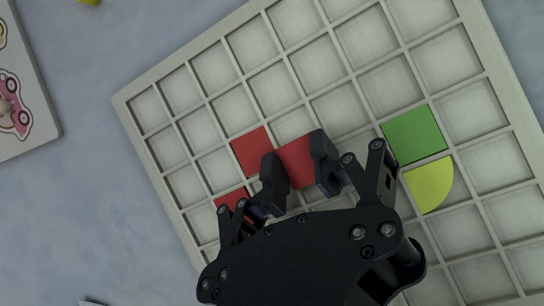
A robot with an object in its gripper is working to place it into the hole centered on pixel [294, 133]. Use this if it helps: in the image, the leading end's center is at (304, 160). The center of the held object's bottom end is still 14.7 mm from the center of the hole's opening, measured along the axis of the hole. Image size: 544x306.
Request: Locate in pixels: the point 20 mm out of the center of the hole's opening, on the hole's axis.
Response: (285, 138)
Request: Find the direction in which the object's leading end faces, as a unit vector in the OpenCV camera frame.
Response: [0.37, -0.22, 0.91]
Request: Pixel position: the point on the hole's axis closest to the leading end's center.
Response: (288, 137)
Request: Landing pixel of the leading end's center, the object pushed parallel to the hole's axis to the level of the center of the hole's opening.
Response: (310, 155)
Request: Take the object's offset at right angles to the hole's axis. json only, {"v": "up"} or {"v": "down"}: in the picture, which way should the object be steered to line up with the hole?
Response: {"v": "up"}
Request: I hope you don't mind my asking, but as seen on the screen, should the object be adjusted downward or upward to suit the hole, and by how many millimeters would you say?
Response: Upward, 13 mm
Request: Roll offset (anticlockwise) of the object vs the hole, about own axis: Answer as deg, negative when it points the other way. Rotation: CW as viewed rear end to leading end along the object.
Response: 1
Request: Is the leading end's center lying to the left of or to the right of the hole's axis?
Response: right
